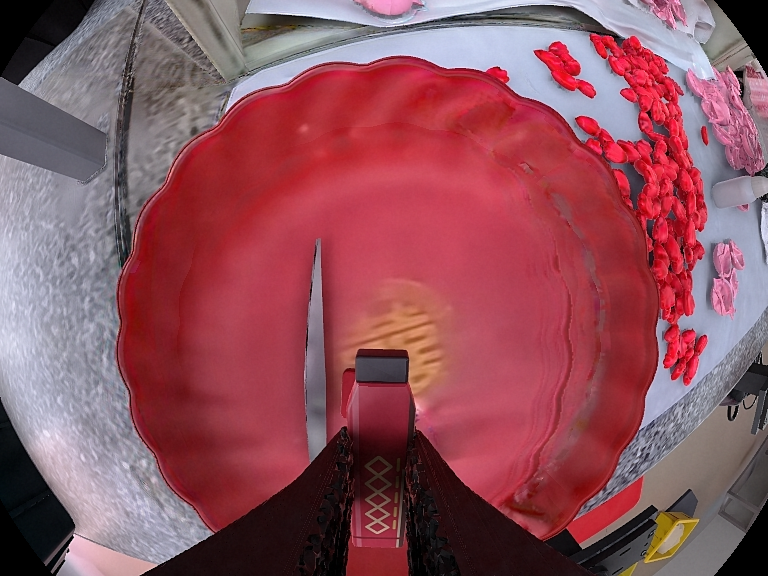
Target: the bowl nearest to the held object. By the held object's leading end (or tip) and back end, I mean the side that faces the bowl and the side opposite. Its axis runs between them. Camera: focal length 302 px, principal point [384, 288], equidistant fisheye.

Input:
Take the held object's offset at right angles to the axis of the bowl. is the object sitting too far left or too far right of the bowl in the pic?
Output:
too far left

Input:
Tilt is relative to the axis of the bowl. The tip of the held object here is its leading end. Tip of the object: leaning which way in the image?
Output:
Right

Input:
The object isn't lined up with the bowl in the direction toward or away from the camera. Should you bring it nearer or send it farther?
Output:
Nearer

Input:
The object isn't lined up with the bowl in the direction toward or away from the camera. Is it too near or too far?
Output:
Too far

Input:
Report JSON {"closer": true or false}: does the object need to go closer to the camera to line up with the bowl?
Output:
{"closer": true}

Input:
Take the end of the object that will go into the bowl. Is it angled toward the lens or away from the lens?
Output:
Toward the lens

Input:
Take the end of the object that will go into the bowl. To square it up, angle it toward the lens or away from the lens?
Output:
Away from the lens
